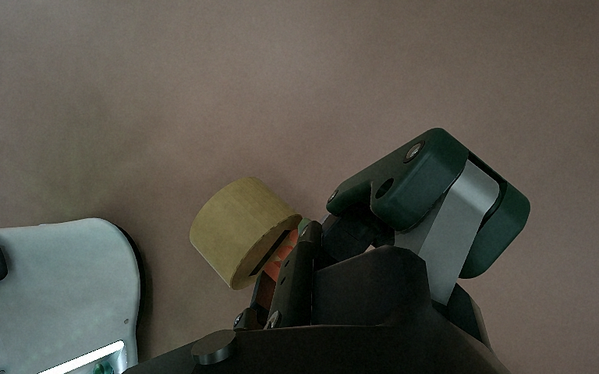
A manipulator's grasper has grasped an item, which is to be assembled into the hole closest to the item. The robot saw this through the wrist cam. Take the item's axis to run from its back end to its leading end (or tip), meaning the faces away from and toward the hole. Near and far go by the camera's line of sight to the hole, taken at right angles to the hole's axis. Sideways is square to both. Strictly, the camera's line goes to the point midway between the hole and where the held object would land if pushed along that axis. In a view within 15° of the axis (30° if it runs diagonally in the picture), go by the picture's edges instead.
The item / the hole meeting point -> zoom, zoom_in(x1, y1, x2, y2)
zoom_in(210, 180, 340, 310)
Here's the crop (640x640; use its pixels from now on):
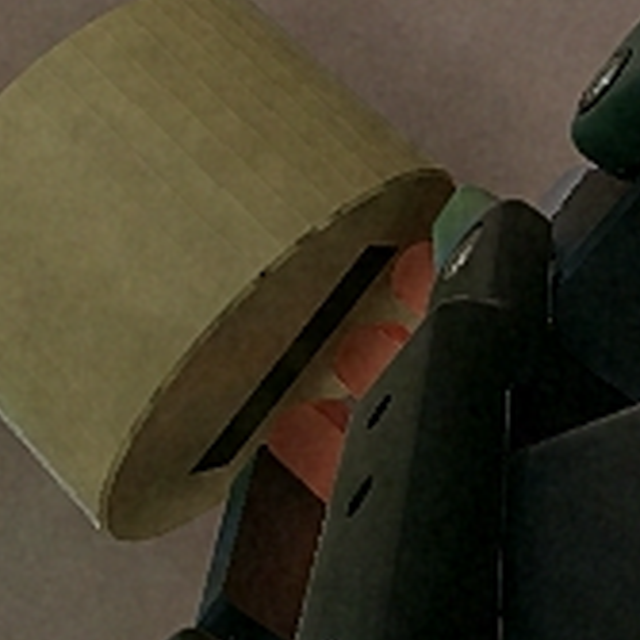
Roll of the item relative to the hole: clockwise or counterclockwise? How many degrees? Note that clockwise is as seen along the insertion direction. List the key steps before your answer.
Across its leading end, its midline runs from [273, 433] to [429, 233]
Matched to the hole, that would run from [274, 433] to [428, 233]
So it's rolled about 1° clockwise
So: clockwise, 1°
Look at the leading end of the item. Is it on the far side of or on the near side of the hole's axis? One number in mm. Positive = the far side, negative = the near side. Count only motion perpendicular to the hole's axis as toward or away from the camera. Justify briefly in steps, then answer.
Leading end at [350, 334], hole at [295, 359]
Gap along the axis ≈ 2.7 mm
Pushed straight in, it lands at [334, 318]
Its miss has a component of 0.3 px to the far side
Scale that way ≈ 2.46 px/mm
Offset = 0.3 / 2.46 = 0.1 mm
So: 0.1
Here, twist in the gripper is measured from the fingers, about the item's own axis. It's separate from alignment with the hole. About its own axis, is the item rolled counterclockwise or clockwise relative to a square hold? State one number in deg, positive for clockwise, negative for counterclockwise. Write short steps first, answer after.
Across its leading end, its midline runs from [273, 433] to [429, 233]
Square in the fingers, that would run from [273, 433] to [428, 233]
So it's rolled about 1° clockwise
So: 1
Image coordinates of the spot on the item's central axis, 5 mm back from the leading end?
[381, 363]
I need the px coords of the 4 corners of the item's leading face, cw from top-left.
[417, 232], [440, 235], [287, 430], [258, 436]
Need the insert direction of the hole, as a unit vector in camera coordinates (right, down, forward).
[-0.72, -0.60, 0.36]
